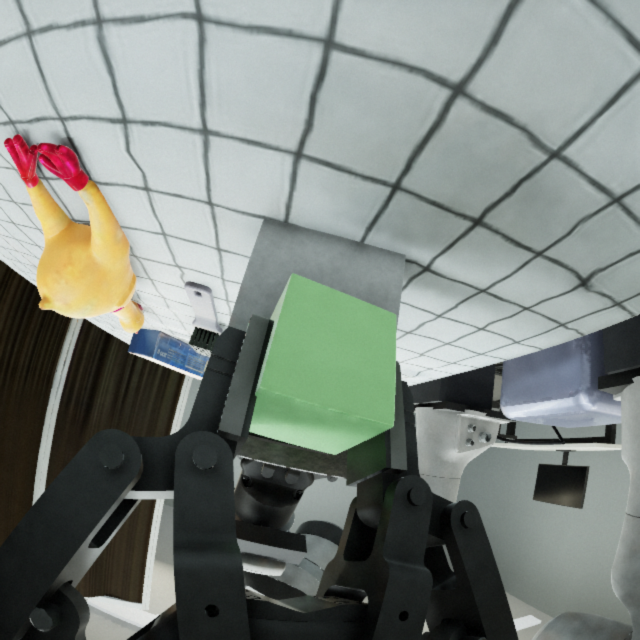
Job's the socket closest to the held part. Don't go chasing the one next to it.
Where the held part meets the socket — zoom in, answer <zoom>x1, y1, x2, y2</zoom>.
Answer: <zoom>190, 260, 430, 500</zoom>
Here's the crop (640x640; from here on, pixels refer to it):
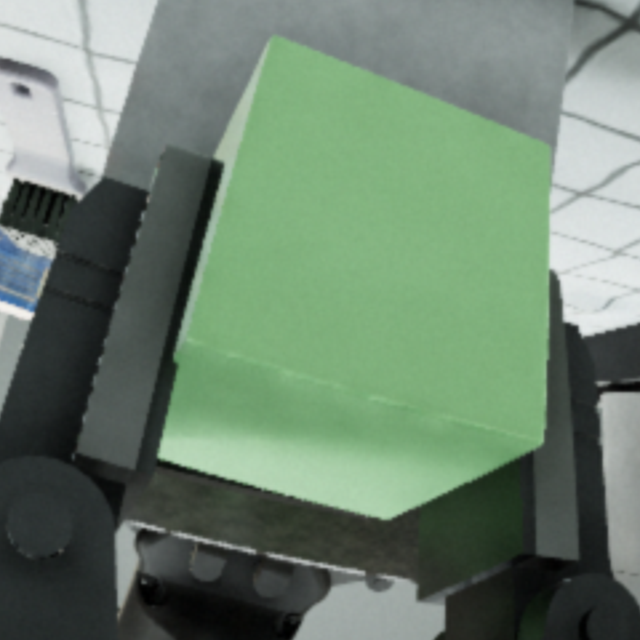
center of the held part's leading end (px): [285, 355]
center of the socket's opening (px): [278, 367]
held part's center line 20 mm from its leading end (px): [342, 292]
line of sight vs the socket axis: 5°
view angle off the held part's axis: 28°
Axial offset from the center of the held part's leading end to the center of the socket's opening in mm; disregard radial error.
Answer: Unclear when looking along the axis: about 14 to 28 mm. A look from the side would settle it.
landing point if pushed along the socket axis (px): [277, 365]
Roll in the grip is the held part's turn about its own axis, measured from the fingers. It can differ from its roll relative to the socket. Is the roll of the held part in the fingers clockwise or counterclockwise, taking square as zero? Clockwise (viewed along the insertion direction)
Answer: clockwise
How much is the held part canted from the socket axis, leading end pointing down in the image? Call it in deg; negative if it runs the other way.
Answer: 17
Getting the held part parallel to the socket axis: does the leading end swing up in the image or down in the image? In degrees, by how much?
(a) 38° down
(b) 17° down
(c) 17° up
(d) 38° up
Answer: c
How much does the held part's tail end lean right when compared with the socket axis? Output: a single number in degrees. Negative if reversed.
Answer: 15
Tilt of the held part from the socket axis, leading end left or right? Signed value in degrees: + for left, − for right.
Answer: 15
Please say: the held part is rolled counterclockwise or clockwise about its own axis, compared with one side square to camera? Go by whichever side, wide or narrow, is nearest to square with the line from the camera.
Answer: counterclockwise
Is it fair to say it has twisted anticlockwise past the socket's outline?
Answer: No
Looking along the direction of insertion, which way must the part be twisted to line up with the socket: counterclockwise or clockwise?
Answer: counterclockwise
